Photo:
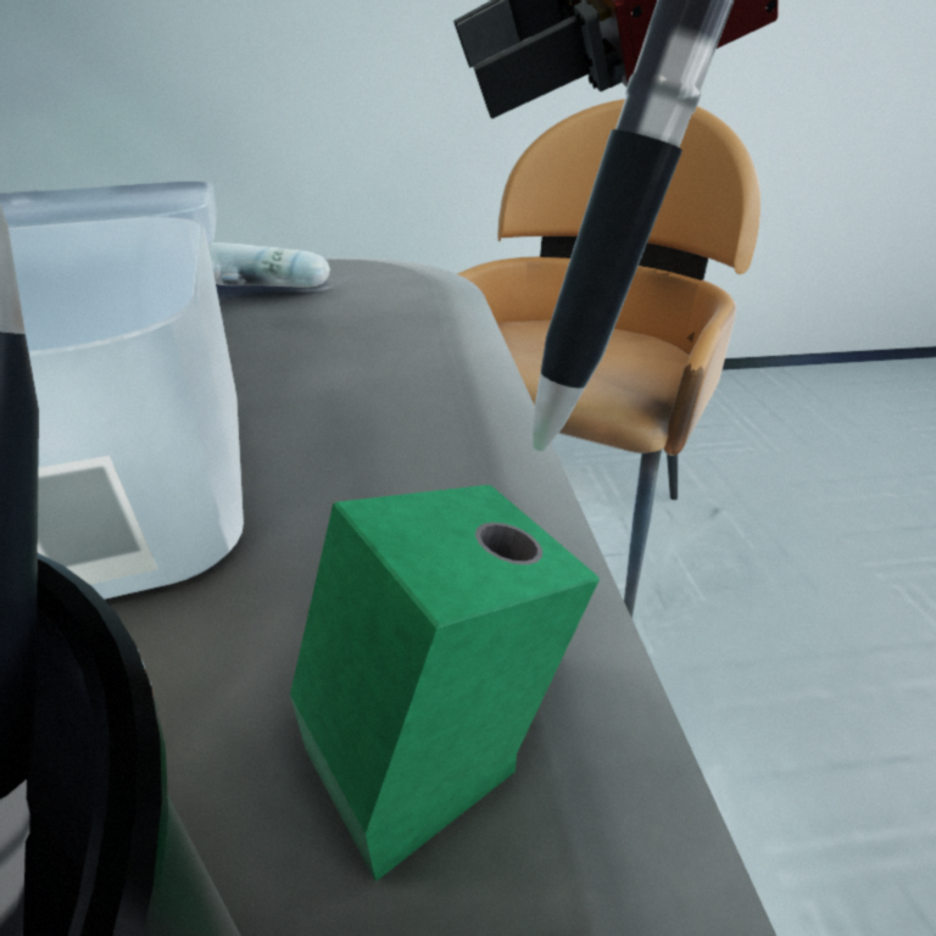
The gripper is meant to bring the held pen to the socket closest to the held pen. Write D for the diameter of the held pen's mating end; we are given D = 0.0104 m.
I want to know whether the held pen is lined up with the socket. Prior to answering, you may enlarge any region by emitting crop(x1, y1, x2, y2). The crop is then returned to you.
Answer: crop(350, 220, 750, 620)
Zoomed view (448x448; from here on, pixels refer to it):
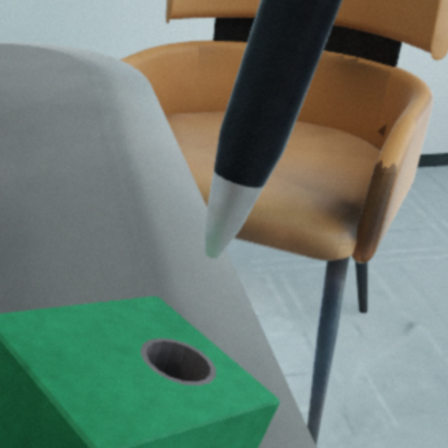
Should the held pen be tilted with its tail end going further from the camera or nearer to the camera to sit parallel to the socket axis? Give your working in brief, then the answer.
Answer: Leading end at (211, 255)
30 mm back along its center line: (274, 75)
If it were straight, that would be at (279, 76)
The difference has a component of 0.6 px nearer to the camera
At about 0.69 px/mm, that's 0.6 / 0.69 = 0.9 mm
Its tail end leans asin(0.9 / 30) = 2° that way, so its leading end points further from the camera
=> Further
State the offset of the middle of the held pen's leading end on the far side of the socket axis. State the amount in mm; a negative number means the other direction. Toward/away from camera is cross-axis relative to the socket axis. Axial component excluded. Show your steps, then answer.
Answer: Leading end at (211, 255), socket at (178, 360)
Gap along the axis ≈ 19.3 mm
Pushed straight in, it lands at (175, 350)
Its miss has a component of 8.7 px further from the camera
Scale that way ≈ 2.83 px/mm
Offset = 8.7 / 2.83 = 3.1 mm
=> +3.1
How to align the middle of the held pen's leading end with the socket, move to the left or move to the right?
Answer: Right
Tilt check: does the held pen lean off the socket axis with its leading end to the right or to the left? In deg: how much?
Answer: 1° right
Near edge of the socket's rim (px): (172, 377)
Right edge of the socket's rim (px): (210, 373)
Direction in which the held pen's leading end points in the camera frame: [-0.25, 0.86, 0.44]
